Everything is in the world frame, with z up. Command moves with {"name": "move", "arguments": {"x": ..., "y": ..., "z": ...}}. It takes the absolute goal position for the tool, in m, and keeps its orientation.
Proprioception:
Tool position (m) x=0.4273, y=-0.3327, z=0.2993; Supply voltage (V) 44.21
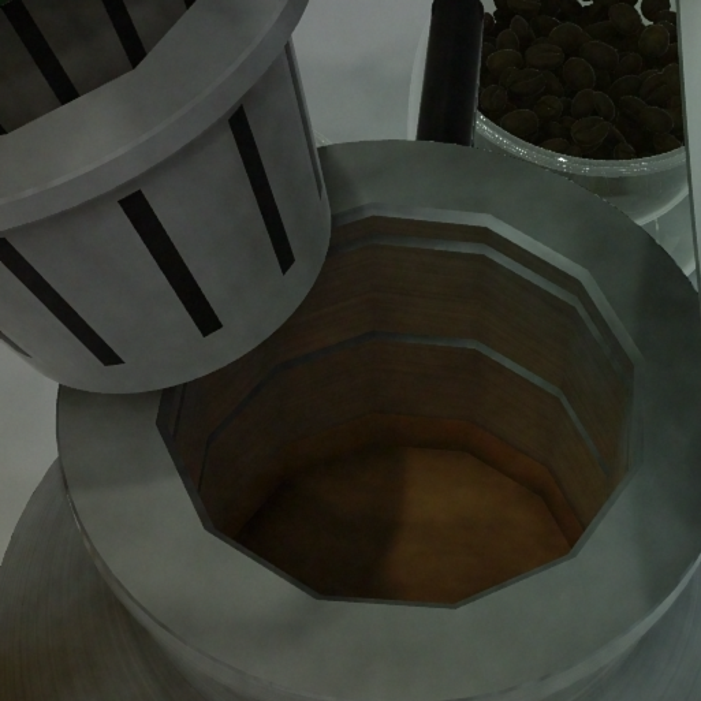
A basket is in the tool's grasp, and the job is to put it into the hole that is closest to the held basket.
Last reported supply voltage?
44.21 V
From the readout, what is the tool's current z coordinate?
0.2993
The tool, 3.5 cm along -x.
{"name": "move", "arguments": {"x": 0.3923, "y": -0.3327, "z": 0.2993}}
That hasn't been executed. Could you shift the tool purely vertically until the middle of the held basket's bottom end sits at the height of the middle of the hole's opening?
{"name": "move", "arguments": {"x": 0.4273, "y": -0.3327, "z": 0.2945}}
